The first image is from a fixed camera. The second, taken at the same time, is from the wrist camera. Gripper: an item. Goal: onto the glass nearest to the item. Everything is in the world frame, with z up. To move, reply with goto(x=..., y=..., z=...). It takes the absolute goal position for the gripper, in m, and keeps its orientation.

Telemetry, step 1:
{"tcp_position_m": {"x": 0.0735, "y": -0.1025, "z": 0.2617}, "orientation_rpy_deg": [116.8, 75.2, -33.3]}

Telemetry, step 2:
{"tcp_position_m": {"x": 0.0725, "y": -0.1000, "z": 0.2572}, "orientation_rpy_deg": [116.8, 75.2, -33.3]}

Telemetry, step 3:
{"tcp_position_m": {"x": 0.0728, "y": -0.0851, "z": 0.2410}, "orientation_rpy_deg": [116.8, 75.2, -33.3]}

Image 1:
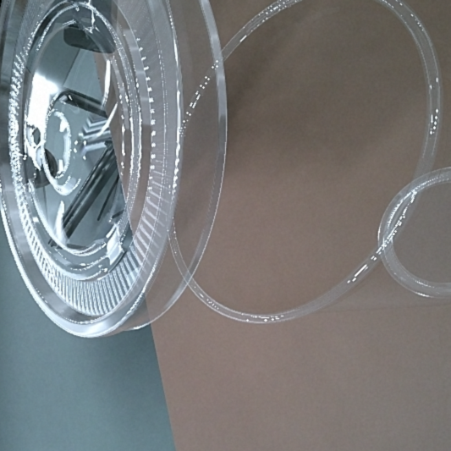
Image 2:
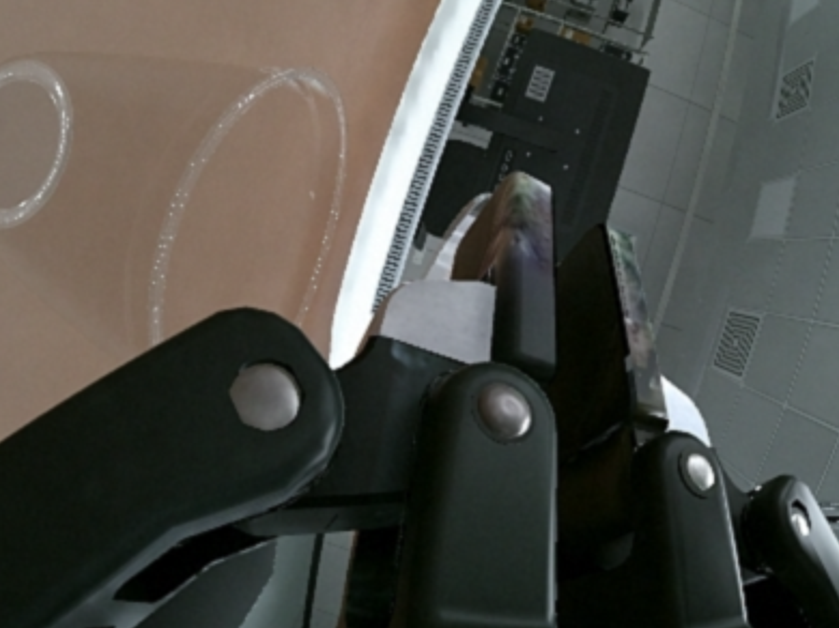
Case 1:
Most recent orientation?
[116.8, 75.2, -33.3]
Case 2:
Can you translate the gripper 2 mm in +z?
goto(x=0.0728, y=-0.0851, z=0.2430)
